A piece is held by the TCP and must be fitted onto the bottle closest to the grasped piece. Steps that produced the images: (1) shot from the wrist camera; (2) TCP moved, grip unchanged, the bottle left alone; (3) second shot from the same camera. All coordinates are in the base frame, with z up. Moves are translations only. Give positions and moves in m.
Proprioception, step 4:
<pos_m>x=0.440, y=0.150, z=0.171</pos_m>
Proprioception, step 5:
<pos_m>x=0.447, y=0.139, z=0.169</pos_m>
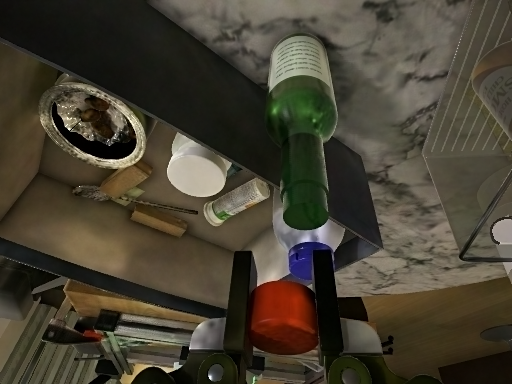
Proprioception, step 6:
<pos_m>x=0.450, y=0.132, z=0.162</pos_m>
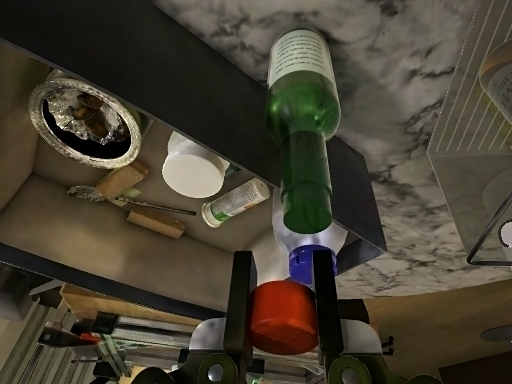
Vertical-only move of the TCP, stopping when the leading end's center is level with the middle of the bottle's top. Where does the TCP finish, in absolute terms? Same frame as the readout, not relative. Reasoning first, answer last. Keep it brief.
Now at x=0.450, y=0.132, z=0.162
Move by x=0.000, y=0.000, z=-0.040
x: 0.450 + 0.000 = 0.450
y: 0.132 + 0.000 = 0.132
z: 0.162 - 0.040 = 0.122
Answer: x=0.450, y=0.132, z=0.122
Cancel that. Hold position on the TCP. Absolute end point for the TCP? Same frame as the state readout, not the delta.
x=0.450, y=0.132, z=0.162
